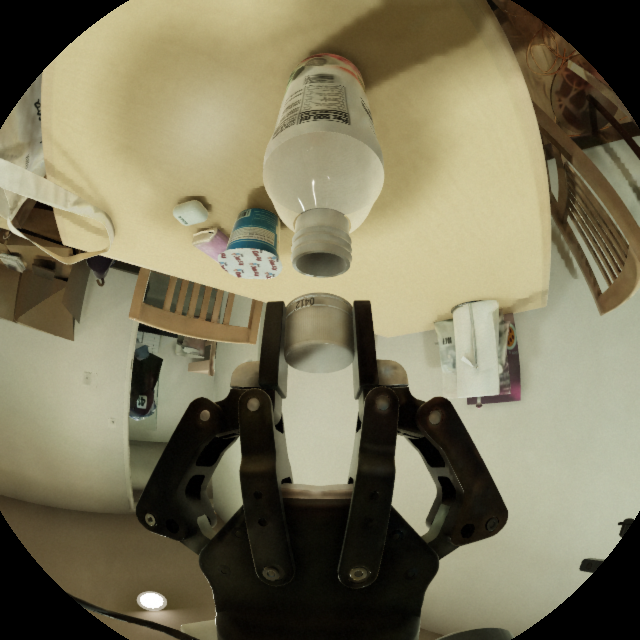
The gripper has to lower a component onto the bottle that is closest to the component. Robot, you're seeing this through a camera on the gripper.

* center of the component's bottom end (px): (319, 314)
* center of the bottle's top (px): (321, 265)
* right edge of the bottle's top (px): (350, 266)
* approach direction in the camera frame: [0.02, -0.96, 0.27]
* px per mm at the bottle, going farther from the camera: 1.1
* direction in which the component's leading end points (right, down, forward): [0.00, -0.82, 0.57]
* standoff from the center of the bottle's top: 18 mm
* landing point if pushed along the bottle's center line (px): (320, 280)
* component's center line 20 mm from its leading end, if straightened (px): (318, 358)
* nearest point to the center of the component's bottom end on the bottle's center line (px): (320, 303)

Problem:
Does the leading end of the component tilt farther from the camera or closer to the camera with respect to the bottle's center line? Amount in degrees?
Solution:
farther, 19°

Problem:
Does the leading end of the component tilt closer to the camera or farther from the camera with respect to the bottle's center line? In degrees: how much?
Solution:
farther, 19°

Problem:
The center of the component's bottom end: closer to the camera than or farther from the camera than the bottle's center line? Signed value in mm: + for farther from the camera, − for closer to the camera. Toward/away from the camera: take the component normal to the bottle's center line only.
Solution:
+16

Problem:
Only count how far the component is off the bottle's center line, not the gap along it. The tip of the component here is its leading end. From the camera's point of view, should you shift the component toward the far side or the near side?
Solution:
The near side

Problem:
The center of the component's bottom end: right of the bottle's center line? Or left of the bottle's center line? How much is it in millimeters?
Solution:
0 mm
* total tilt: 19°
